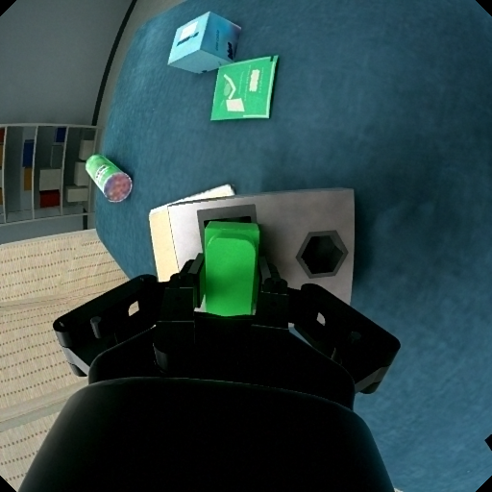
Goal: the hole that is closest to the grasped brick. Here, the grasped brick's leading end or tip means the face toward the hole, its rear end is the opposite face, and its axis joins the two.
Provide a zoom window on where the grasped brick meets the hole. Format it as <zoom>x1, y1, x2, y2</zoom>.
<zoom>140, 170, 320, 350</zoom>
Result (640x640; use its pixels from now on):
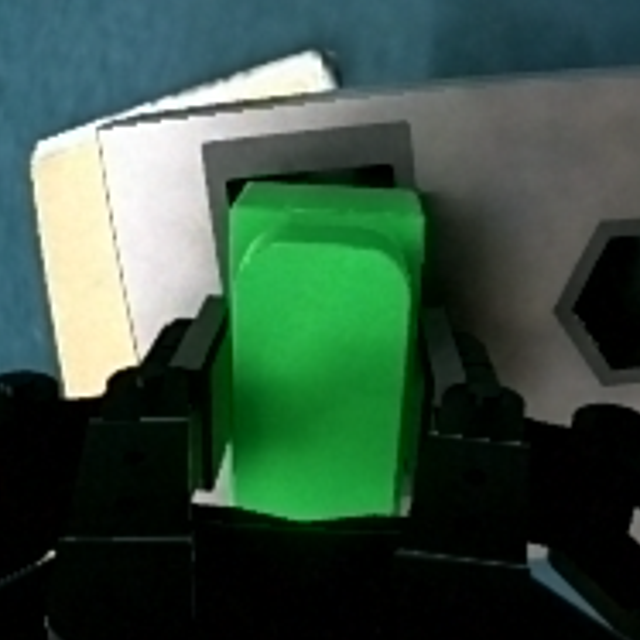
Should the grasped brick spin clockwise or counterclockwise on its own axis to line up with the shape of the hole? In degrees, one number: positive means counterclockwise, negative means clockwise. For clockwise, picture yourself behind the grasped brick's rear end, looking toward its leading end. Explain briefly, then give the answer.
Across its leading end, its midline runs from [244, 339] to [404, 347]
Matched to the hole, that would run from [245, 351] to [404, 335]
So it's rolled about 9° clockwise
So: 9
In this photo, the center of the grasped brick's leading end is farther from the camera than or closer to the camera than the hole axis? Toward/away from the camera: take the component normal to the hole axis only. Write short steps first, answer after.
Leading end at [324, 343], hole at [327, 329]
Gap along the axis ≈ 3.2 mm
Pushed straight in, it lands at [325, 338]
Its miss has a component of 8.5 px farther from the camera
Scale that way ≈ 4.61 px/mm
Offset = 8.5 / 4.61 = 1.8 mm
So: Farther
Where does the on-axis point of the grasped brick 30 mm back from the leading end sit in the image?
[317, 410]
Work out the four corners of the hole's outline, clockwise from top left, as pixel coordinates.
[225, 179], [392, 163], [421, 464], [271, 473]
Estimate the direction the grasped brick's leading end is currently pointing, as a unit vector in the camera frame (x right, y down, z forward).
[-0.03, -0.28, 0.96]
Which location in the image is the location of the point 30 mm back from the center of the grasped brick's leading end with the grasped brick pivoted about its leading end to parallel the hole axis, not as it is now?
[304, 408]
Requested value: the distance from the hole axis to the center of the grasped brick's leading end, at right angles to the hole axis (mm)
1.9 mm
